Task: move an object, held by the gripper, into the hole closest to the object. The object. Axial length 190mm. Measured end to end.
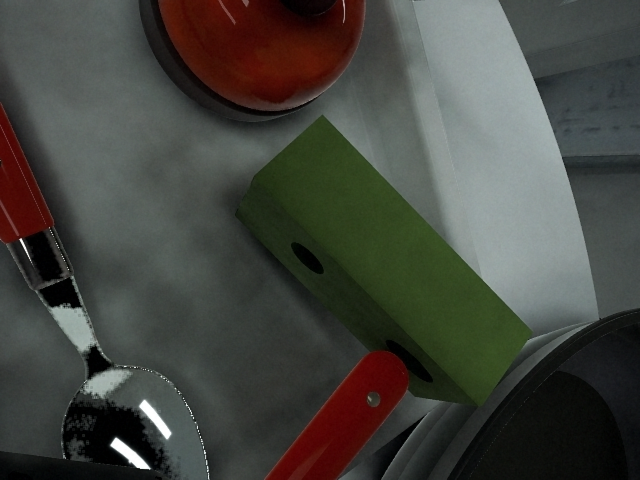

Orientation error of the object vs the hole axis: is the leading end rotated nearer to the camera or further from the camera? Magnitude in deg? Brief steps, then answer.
If it were straight, the object would be seen about 73° from end-on
It's seen about 72° from end-on
Its tail end leans 73 - 72 = 1° nearer to the camera, so its leading end points further from the camera
Answer: Further, 1°
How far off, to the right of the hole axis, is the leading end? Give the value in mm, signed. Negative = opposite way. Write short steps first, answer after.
Leading end at (398, 358), hole at (408, 361)
Gap along the axis ≈ 0.4 mm
Pushed straight in, it lands at (398, 357)
Its miss has a component of 10.1 px to the left
Scale that way ≈ 3.24 px/mm
Offset = 10.1 / 3.24 = 3.1 mm
Answer: -3.1
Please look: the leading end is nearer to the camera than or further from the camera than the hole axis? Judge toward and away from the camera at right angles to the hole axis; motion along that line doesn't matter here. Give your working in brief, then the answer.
Leading end at (398, 358), hole at (408, 361)
Gap along the axis ≈ 0.4 mm
Pushed straight in, it lands at (398, 357)
Its miss has a component of 3.6 px further from the camera
Scale that way ≈ 0.92 px/mm
Offset = 3.6 / 0.92 = 3.9 mm
Answer: Further
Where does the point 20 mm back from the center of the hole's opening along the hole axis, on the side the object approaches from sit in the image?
(369, 411)
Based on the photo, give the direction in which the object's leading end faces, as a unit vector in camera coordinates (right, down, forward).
[0.66, -0.66, 0.36]
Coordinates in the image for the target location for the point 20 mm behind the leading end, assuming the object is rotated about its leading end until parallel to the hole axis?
(359, 406)
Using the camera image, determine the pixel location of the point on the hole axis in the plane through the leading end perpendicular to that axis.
(408, 362)
